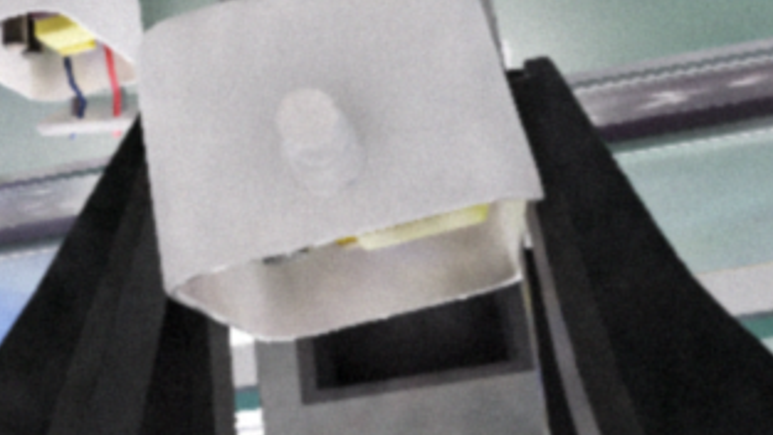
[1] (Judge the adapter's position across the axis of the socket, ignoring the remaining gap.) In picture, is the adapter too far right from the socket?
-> No
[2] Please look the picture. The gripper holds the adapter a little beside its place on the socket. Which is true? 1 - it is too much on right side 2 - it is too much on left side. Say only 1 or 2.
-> 2
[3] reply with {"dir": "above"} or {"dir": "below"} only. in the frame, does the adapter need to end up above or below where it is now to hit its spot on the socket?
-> {"dir": "below"}
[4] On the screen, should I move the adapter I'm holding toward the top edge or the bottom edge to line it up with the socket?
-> bottom
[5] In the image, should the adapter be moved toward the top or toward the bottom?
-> Bottom
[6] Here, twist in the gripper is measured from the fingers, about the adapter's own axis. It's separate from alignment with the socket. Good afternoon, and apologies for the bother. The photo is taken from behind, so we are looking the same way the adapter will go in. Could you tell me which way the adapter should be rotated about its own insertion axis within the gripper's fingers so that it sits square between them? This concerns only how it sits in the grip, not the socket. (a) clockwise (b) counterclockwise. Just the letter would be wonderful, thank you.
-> a
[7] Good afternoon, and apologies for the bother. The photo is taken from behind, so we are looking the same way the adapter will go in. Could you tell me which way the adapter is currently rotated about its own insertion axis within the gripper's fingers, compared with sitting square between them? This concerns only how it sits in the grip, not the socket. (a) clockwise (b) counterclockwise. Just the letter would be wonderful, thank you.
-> b
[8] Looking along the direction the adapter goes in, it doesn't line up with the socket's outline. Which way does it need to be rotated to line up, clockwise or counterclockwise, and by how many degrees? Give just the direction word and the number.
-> clockwise 5
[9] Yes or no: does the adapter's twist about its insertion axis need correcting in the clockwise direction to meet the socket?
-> Yes
